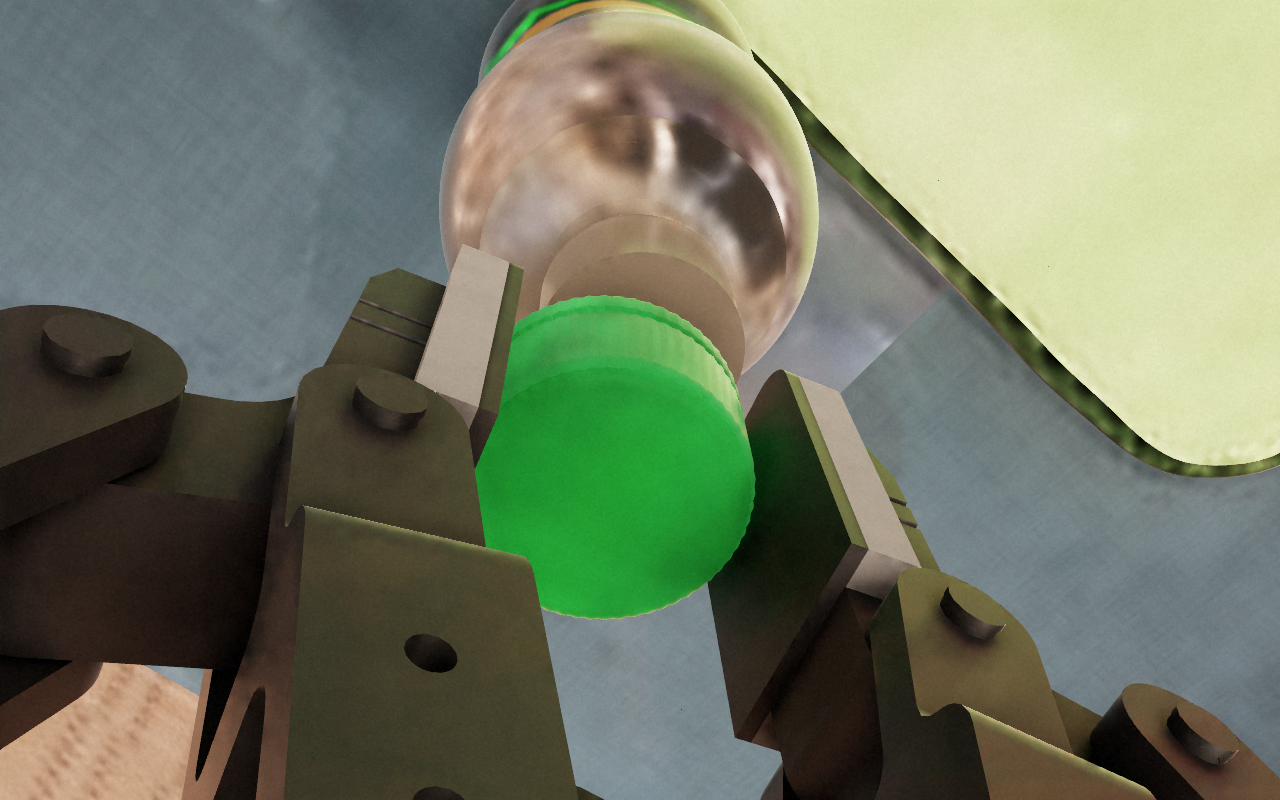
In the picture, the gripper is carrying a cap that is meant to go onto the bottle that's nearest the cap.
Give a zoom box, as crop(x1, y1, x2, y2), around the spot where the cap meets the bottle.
crop(390, 100, 950, 660)
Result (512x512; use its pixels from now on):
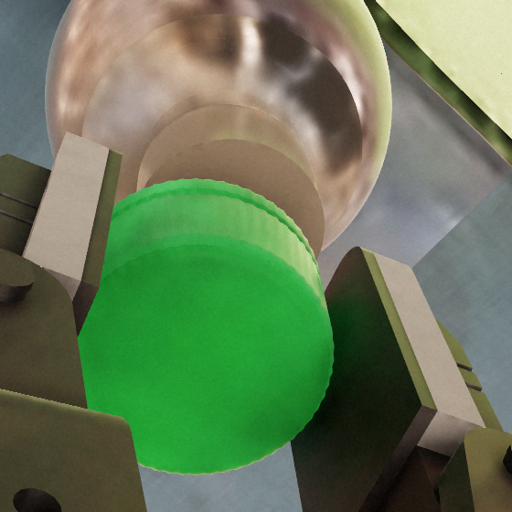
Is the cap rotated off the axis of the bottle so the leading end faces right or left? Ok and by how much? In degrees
1° left
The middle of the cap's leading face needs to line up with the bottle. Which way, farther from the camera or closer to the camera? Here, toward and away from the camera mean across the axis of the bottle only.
closer
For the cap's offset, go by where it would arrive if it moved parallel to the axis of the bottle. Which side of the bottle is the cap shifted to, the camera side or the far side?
The far side, 1.8 mm.
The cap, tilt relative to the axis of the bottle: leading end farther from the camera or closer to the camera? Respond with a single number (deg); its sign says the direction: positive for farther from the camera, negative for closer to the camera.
1
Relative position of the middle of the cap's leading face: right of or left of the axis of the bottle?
left
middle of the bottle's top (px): (229, 230)
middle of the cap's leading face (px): (194, 294)
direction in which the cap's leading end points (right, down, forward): [-0.05, -0.43, 0.90]
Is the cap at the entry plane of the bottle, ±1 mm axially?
no
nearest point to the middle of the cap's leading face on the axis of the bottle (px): (233, 278)
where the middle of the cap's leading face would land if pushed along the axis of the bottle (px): (194, 244)
